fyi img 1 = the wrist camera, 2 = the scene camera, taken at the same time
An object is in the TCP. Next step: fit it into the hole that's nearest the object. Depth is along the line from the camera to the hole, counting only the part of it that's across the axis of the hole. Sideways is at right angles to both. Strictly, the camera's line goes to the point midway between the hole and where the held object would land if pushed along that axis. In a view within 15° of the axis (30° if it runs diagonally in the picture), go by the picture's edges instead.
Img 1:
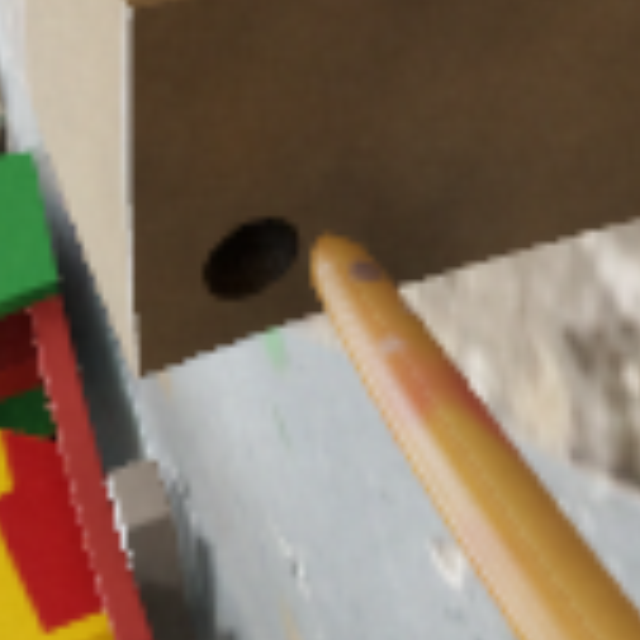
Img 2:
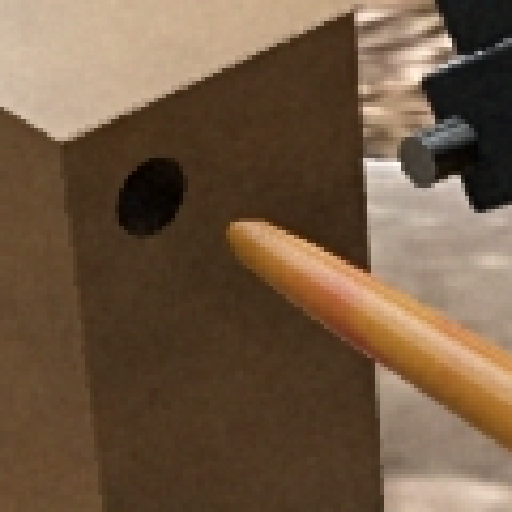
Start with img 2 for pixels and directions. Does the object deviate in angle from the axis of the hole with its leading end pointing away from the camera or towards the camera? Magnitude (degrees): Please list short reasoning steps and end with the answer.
Leading end at x=234, y=230
30 mm back along its center line: x=443, y=361
If it were straight, that would be at x=438, y=350
The difference has a component of 9.5 px away from the camera
At about 6.67 px/mm, that's 9.5 / 6.67 = 1.4 mm
Its rear end leans asin(1.4 / 30) = 3° that way, so its leading end points towards the camera
Final answer: towards, 3 degrees

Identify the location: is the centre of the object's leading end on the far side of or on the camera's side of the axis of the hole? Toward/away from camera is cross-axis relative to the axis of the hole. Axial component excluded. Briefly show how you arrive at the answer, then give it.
Img 2: leading end at x=234, y=230, hole at x=151, y=197
Img 1: leading end at x=325, y=244, hole at x=251, y=259
Let g be the gap along the axis, d the offset away from img 2's camera, and s the offset downward in img 2
s ≈ -1.3 mm
In img 2 it looks 8.7 mm out along the axis: 0.71 g + 0.7 d = 8.7
In img 1 it looks 1.9 mm out along the axis: 0.76 g - 0.26 d + 0.59 s = 1.9
Solving: g = 5.8 mm, d = 6.6 mm
Final answer: far side
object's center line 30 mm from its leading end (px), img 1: x=513, y=532
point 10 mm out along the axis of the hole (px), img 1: x=294, y=345
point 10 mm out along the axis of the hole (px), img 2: x=215, y=234
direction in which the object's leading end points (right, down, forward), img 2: [-0.68, -0.42, 0.60]
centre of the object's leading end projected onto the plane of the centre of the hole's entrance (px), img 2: x=198, y=209
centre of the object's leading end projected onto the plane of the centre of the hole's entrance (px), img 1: x=299, y=196
